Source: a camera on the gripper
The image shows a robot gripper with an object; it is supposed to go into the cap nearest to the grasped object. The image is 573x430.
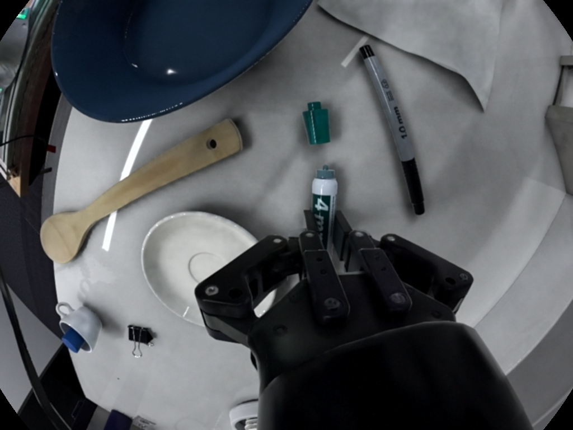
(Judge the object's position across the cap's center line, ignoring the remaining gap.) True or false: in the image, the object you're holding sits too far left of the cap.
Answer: False
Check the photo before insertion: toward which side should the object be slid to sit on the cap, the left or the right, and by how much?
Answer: The left, 2.0 mm
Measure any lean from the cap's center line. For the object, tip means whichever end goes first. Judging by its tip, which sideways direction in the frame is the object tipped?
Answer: Right
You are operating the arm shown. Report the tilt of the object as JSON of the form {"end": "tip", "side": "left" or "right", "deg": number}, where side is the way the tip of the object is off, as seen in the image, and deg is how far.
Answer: {"end": "tip", "side": "right", "deg": 9}
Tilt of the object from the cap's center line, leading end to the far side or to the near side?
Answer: far side
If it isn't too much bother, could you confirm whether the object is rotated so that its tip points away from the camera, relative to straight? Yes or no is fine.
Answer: Yes
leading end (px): (325, 164)
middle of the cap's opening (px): (319, 143)
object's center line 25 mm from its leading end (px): (324, 199)
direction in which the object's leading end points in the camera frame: [0.01, -0.96, -0.28]
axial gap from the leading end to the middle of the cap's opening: 15.4 mm
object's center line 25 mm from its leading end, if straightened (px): (329, 198)
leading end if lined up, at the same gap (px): (322, 165)
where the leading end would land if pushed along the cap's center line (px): (322, 142)
